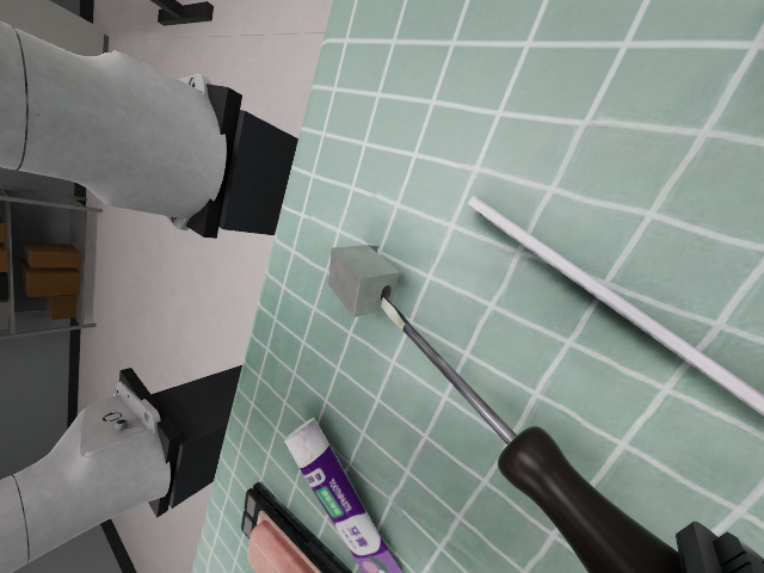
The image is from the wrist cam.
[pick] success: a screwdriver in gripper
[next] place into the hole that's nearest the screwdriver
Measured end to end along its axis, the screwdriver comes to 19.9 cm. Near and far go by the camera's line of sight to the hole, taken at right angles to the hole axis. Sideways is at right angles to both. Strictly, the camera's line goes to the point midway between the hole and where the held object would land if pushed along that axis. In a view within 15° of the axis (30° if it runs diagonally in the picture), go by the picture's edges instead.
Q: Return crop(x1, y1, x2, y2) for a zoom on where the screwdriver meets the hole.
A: crop(320, 240, 440, 360)
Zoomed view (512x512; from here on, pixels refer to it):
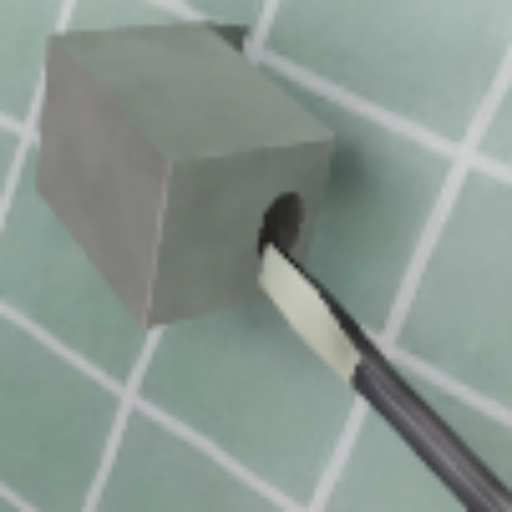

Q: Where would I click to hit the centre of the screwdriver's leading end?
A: (265, 262)

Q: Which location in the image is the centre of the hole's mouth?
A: (280, 227)

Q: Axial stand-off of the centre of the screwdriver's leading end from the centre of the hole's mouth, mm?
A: 10.3 mm

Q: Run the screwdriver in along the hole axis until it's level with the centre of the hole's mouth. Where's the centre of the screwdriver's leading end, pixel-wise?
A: (231, 226)

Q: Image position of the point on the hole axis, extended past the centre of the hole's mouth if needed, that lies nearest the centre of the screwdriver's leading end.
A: (315, 262)

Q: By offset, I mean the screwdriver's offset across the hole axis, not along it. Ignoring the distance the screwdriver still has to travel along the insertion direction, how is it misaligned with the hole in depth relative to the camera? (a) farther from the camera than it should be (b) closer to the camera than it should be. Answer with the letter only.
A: b

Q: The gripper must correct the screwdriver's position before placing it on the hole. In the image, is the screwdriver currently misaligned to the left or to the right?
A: To the left

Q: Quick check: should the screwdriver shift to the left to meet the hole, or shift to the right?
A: It should shift to the right.
